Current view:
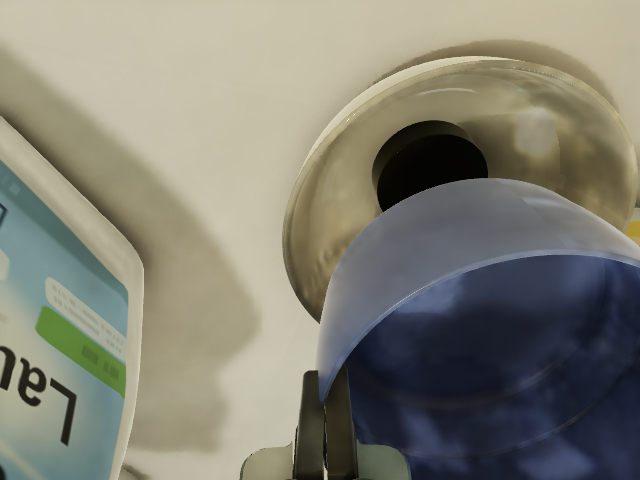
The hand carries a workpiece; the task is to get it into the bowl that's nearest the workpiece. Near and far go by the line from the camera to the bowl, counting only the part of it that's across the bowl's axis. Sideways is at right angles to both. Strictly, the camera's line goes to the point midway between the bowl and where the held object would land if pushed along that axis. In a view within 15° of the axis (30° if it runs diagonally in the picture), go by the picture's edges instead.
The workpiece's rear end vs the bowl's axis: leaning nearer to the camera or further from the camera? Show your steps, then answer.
If it were straight, the workpiece would be seen about 46° from end-on
It's seen about 40° from end-on
Its rear end leans 46 - 40 = 6° nearer to the camera, so its leading end points further from the camera
Answer: Nearer
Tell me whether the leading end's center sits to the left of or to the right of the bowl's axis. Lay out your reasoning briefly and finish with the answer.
Leading end at (463, 302), bowl at (461, 235)
Gap along the axis ≈ 38.6 mm
Pushed straight in, it lands at (433, 235)
Its miss has a component of 25.5 px to the left
Scale that way ≈ 2.59 px/mm
Offset = 25.5 / 2.59 = 9.8 mm
Answer: Left
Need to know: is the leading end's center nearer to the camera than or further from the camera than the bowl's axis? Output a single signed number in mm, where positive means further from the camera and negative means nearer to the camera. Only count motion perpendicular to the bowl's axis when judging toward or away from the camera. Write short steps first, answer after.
Leading end at (463, 302), bowl at (461, 235)
Gap along the axis ≈ 38.6 mm
Pushed straight in, it lands at (433, 235)
Its miss has a component of 11.1 px nearer to the camera
Scale that way ≈ 1.95 px/mm
Offset = 11.1 / 1.95 = 5.7 mm
Answer: -5.7
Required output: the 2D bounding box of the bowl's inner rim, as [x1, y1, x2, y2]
[292, 68, 632, 354]
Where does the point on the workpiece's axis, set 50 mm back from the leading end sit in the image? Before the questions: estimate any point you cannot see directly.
(513, 413)
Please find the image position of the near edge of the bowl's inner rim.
(395, 92)
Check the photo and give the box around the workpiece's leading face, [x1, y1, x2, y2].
[326, 176, 601, 401]
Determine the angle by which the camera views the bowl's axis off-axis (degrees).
41°
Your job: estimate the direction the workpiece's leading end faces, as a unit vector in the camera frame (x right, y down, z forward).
[-0.07, -0.51, 0.85]
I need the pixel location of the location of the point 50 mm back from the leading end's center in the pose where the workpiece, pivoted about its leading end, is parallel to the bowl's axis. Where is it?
(517, 424)
